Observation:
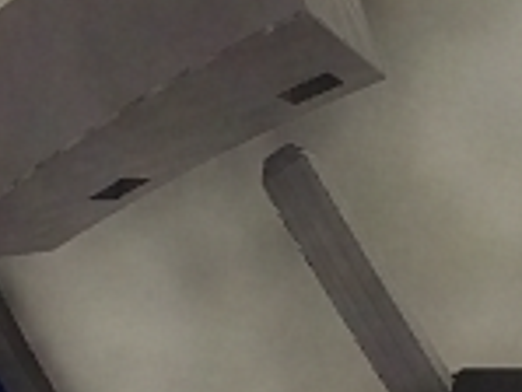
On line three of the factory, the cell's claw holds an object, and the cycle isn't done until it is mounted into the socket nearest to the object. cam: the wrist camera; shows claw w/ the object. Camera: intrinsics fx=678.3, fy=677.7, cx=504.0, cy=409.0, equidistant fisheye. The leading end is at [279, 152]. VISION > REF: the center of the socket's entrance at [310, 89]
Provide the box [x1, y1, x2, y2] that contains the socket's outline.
[274, 71, 345, 105]
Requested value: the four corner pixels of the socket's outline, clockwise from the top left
[274, 96], [327, 71], [345, 83], [295, 105]
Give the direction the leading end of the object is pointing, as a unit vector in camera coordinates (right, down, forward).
[-0.50, -0.83, -0.25]
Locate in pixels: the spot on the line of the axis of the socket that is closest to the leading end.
[325, 131]
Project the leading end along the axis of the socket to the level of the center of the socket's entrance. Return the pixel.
[266, 110]
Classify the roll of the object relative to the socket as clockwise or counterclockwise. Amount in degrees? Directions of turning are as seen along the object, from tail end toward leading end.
Can't tell exactly from this view: somewhere between 10 degrees clockwise and 21 degrees counterclockwise. I'd look again from closer, or from another side.
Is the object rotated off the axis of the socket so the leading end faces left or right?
Left
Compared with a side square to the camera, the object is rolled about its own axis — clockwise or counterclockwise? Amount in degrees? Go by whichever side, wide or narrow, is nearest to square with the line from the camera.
Can't tell exactly from this view: somewhere between 7 degrees counterclockwise and 39 degrees counterclockwise. A closer look or another angle would help.
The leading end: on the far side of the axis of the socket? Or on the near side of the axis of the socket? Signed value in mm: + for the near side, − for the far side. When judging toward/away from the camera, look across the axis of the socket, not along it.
-2.9
